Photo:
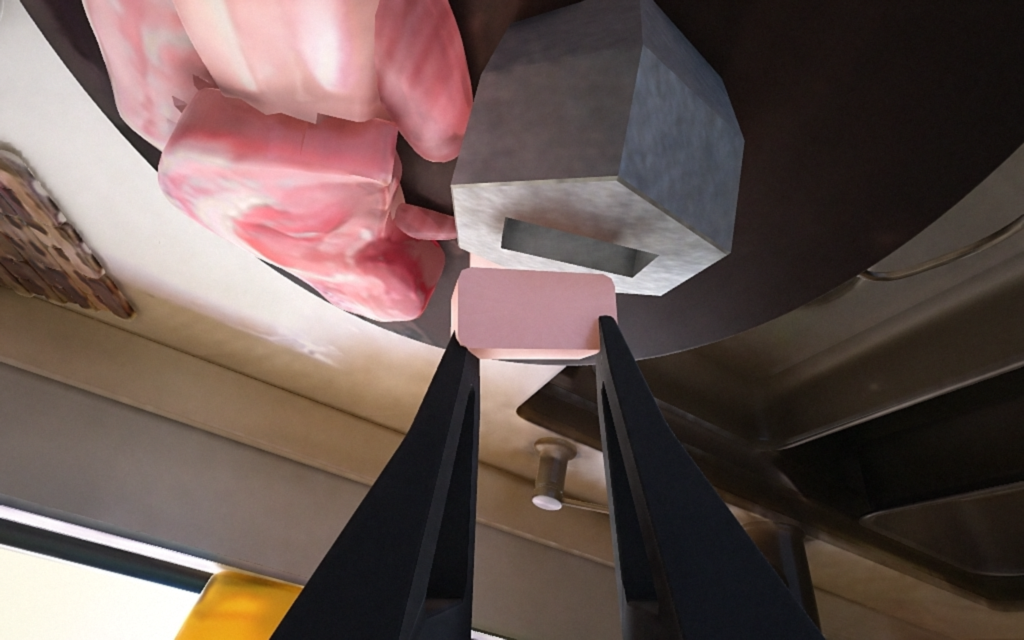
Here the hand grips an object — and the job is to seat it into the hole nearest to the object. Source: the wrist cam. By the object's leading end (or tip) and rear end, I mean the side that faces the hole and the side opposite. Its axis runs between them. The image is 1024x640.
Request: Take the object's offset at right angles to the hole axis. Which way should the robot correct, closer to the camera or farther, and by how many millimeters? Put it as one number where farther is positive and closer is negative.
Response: +2 mm
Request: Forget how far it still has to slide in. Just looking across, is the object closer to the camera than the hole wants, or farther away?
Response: closer
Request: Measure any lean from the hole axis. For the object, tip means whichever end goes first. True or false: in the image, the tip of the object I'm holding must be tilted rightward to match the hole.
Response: True
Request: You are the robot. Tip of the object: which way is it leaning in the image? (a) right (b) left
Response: b
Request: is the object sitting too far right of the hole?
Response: no
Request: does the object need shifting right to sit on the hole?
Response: yes
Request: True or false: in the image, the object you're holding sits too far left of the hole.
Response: True
